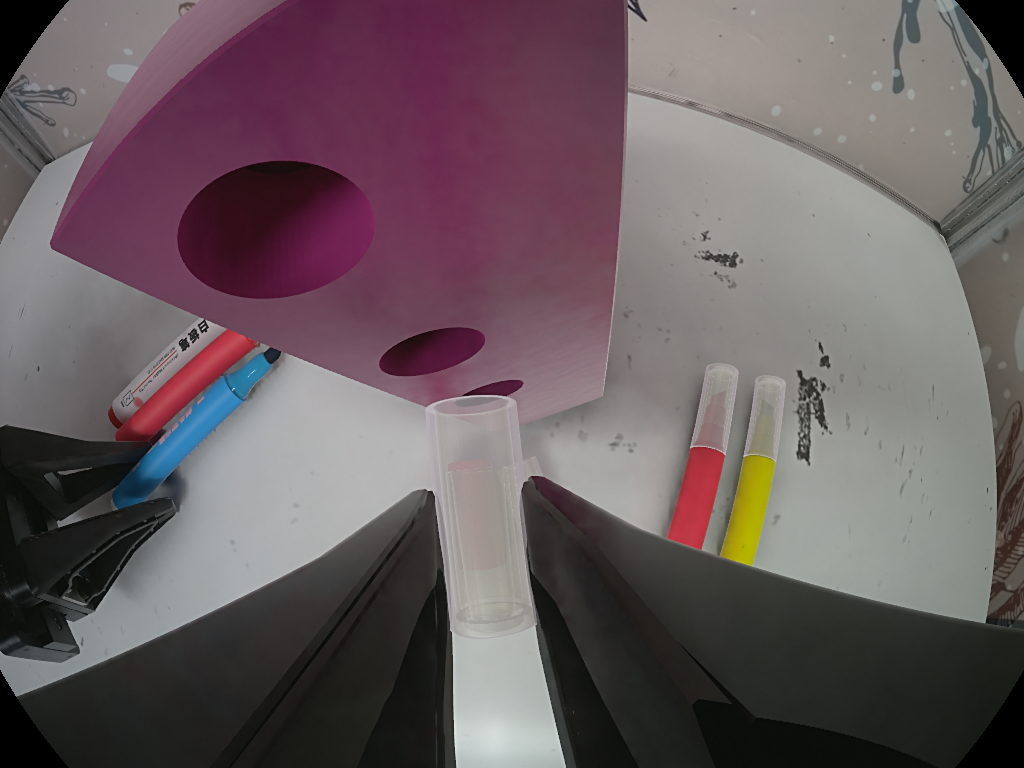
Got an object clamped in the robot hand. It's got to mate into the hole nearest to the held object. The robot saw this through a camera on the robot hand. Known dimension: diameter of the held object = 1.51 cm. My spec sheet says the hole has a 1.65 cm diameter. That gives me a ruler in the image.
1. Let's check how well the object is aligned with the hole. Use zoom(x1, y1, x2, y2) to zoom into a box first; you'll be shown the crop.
zoom(230, 250, 640, 660)
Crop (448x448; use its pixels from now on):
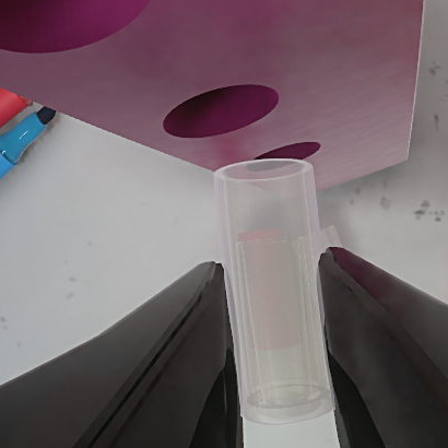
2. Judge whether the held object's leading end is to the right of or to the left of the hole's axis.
Right
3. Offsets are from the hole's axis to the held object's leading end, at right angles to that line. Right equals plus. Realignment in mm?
-3.5 mm
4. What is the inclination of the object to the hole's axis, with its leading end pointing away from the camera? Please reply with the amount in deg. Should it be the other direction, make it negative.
-0.9
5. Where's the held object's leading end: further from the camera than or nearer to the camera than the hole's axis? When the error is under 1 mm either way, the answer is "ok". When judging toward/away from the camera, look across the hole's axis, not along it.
Further
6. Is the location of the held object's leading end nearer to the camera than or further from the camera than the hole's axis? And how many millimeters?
8.6 mm further
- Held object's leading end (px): [263, 170]
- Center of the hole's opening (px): [221, 113]
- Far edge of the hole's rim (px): [228, 132]
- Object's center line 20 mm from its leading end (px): [276, 303]
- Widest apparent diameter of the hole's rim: 119 px
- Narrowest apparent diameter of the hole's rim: 45 px
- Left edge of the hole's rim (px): [164, 130]
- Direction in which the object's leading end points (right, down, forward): [-0.11, -0.96, 0.26]
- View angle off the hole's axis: 68.3 deg
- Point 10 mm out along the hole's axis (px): [240, 182]
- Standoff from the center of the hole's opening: 7.3 mm
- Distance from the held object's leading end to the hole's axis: 9.3 mm
